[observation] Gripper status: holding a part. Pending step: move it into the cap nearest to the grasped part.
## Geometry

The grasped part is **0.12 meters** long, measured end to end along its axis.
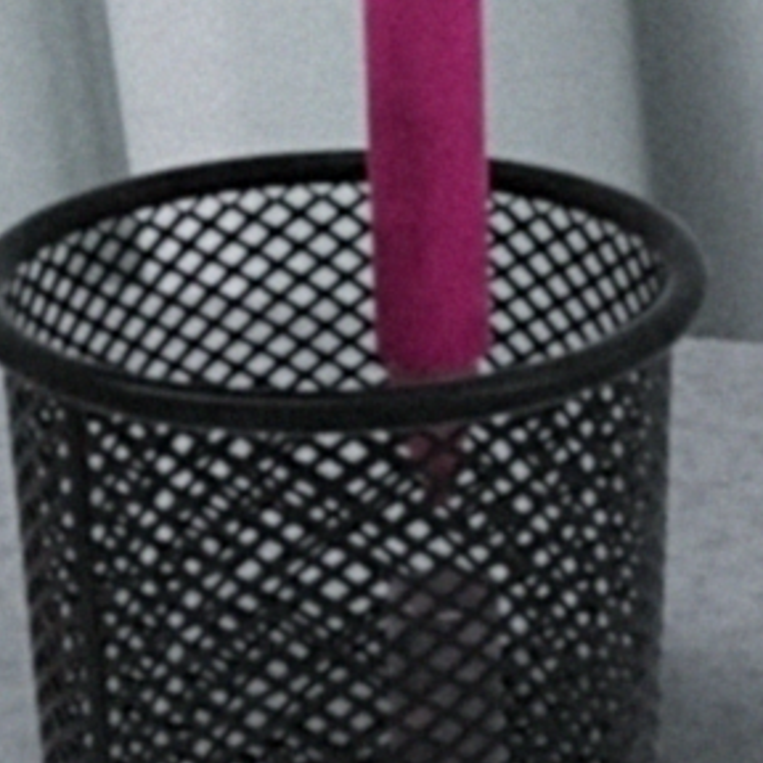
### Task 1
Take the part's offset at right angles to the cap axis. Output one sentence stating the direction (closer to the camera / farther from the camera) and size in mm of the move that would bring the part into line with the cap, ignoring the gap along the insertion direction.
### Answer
Move it 7.9 mm farther from the camera.

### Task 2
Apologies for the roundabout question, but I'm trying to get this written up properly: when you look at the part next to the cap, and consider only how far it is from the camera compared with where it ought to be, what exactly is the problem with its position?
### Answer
It's too close to the camera

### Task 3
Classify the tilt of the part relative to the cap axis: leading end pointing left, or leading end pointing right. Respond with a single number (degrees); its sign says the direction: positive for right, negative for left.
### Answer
1

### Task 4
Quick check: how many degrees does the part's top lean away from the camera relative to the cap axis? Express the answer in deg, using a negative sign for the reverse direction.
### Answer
0
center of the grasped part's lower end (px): [437, 502]
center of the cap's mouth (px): [442, 591]
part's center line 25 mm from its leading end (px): [432, 332]
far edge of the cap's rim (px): [442, 568]
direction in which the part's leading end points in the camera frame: [0.03, 0.94, 0.33]
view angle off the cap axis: 63°
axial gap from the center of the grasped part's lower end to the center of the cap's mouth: 17.6 mm
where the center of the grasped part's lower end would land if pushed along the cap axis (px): [439, 617]
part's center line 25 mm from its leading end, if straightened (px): [434, 333]
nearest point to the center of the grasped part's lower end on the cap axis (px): [440, 478]
